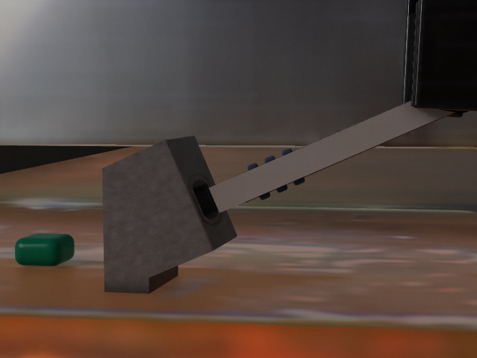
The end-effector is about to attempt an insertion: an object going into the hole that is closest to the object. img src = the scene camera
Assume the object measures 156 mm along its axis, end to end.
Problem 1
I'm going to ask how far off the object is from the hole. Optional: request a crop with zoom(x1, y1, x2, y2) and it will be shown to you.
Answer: zoom(120, 60, 390, 330)
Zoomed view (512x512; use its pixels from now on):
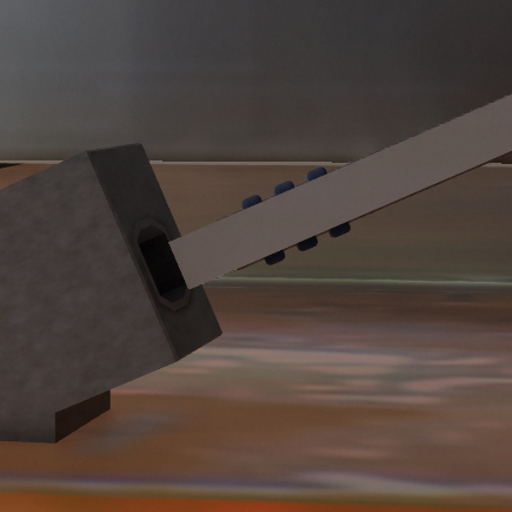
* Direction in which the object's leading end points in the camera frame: [-0.92, 0.39, 0.00]
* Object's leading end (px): [180, 266]
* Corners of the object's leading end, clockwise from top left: [168, 242], [172, 243], [191, 289], [188, 289]
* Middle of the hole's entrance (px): [162, 263]
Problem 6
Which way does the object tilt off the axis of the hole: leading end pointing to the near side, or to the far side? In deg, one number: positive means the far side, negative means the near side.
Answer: -14
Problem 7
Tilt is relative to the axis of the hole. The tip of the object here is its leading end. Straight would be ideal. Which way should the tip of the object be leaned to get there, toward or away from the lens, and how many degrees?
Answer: Away from the lens, 14°
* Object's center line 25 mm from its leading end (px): [295, 216]
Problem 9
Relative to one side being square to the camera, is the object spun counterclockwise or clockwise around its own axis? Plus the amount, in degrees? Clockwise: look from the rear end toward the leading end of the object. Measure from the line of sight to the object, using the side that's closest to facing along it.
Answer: Clockwise, 1°
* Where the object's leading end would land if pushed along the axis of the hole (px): [165, 272]
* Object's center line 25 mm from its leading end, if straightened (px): [293, 217]
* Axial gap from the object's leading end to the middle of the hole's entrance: 3 mm
